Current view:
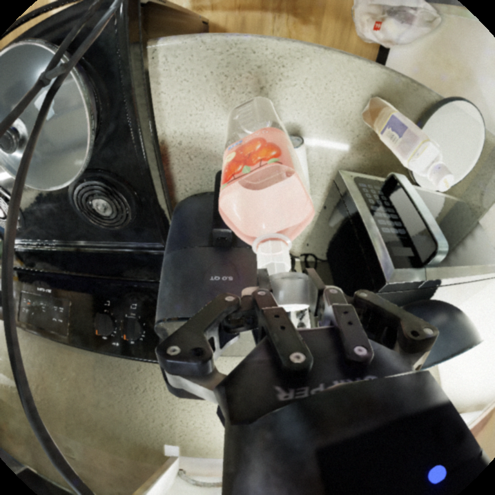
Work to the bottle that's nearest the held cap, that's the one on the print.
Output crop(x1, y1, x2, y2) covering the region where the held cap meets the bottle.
crop(230, 240, 340, 350)
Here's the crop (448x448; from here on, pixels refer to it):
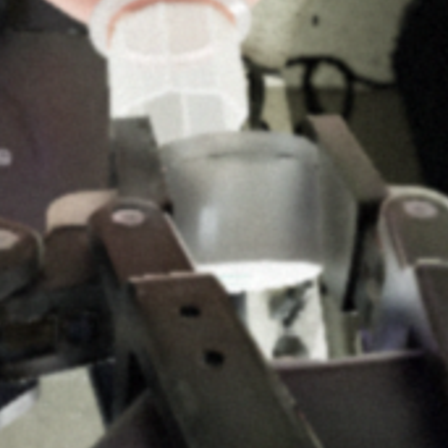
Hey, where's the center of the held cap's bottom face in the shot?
(232, 155)
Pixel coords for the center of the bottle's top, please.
(179, 123)
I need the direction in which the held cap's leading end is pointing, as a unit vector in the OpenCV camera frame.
[0.00, -0.90, 0.43]
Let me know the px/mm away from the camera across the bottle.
2.6
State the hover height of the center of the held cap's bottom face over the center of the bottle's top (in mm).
8.5 mm
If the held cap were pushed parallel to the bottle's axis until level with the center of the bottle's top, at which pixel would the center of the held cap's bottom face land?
(227, 116)
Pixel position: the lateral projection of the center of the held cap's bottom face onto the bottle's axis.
(183, 163)
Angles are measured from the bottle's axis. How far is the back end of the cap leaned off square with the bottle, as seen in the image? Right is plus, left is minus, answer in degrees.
-3°
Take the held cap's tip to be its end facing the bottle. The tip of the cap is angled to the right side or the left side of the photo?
It is angled to the right side.
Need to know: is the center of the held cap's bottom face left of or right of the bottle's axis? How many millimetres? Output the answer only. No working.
right, 9.1 mm
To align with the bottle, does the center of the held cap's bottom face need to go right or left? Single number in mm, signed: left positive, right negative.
9.1
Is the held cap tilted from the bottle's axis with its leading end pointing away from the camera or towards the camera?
towards
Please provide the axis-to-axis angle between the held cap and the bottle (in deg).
11 deg
